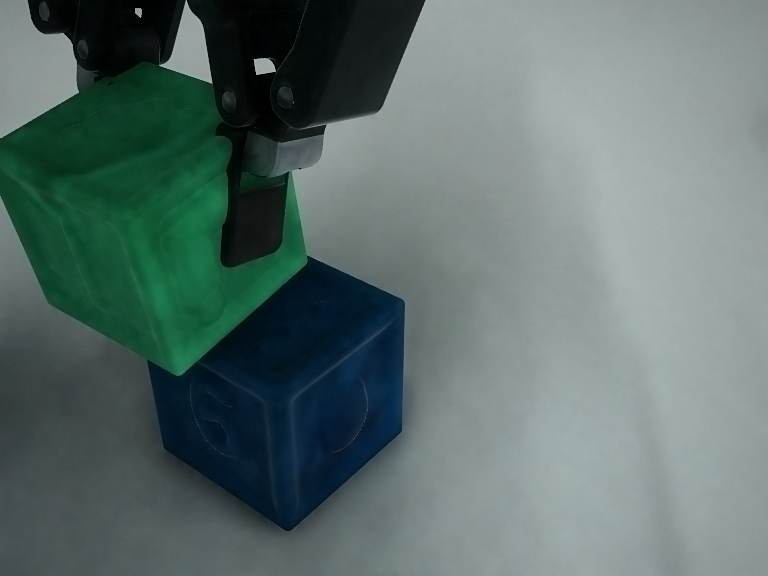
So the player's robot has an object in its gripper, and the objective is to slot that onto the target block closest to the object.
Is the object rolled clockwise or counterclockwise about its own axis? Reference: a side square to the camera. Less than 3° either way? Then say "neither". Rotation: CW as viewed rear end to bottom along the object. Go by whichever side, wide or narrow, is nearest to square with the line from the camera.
counterclockwise
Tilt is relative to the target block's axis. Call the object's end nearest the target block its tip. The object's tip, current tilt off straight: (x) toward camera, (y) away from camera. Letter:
y
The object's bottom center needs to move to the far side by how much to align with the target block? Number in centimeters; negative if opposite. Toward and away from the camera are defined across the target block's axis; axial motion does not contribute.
-1.07
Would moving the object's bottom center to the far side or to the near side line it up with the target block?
near side
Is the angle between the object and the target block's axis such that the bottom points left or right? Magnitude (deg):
6° right
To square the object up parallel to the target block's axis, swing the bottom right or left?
left
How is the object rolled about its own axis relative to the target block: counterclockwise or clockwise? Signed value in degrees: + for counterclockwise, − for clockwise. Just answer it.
2
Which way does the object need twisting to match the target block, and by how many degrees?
Clockwise, 2°
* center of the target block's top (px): (273,306)
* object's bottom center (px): (179,284)
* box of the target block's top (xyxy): [136, 235, 407, 397]
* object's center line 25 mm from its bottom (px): (159,216)
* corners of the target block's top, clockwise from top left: (136,314), (271,235), (407,298), (277,397)
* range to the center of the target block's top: 26.8 cm
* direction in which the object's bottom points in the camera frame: [0.07, 0.74, 0.67]
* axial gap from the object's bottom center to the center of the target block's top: 0.37 cm
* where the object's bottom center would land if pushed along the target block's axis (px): (181,295)
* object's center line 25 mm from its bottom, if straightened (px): (169,210)
